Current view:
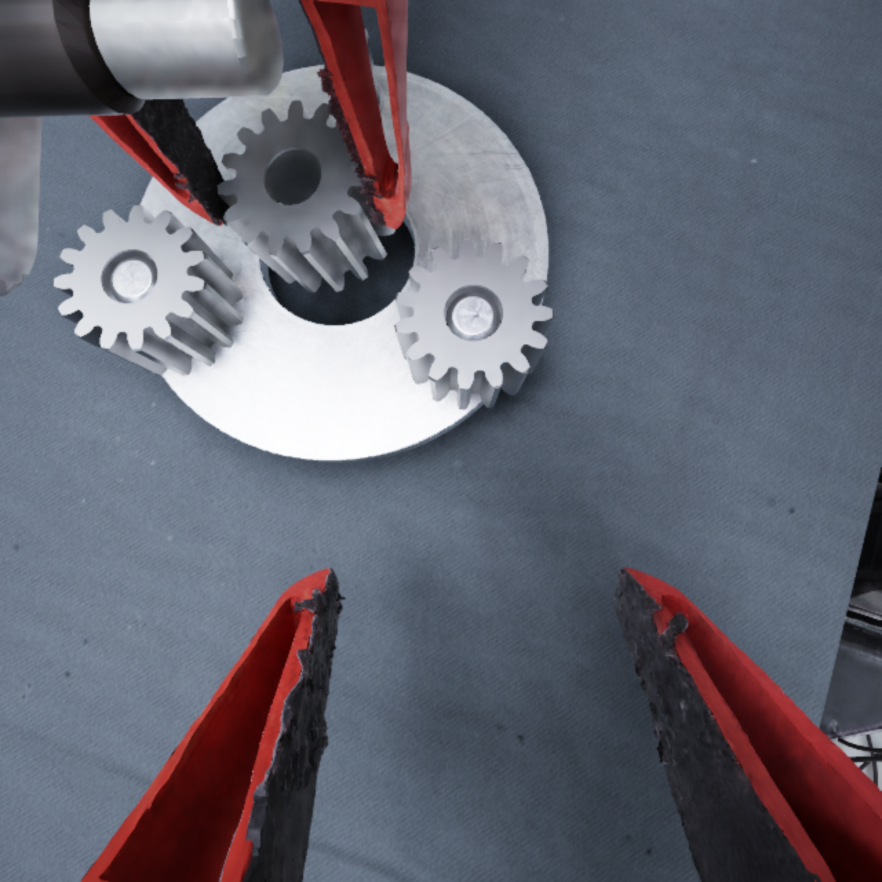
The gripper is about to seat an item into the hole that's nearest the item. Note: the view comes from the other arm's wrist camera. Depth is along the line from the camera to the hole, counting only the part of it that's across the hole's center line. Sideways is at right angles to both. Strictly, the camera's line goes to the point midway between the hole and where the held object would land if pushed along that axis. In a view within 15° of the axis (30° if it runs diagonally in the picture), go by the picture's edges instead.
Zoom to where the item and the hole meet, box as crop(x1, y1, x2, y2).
crop(160, 60, 490, 390)
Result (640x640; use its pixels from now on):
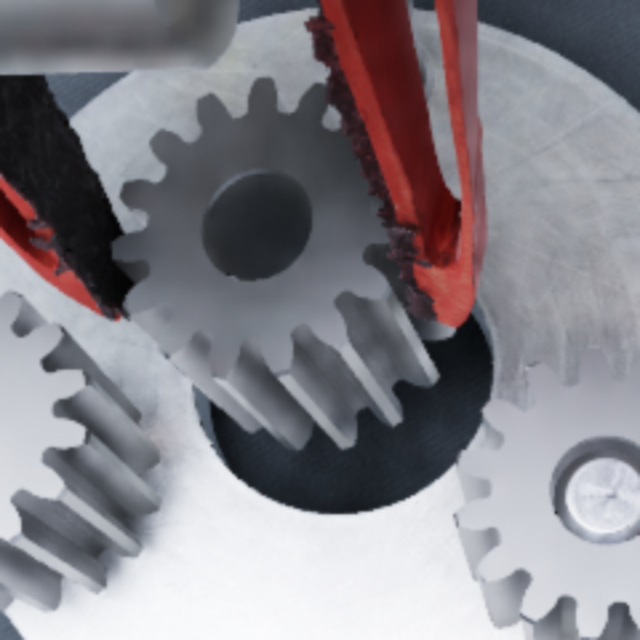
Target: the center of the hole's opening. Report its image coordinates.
(342,368)
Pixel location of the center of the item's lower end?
(326,322)
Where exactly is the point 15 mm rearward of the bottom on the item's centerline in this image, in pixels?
(288,269)
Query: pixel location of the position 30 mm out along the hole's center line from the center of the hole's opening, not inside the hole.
(293,257)
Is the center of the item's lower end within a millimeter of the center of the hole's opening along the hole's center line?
No
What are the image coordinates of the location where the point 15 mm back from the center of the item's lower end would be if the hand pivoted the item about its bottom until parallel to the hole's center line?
(300,264)
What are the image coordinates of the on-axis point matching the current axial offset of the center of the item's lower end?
(328,336)
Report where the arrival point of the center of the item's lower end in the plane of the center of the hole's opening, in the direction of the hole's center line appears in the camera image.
(340,355)
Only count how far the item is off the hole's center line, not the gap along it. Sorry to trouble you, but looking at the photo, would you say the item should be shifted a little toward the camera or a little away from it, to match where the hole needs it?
toward
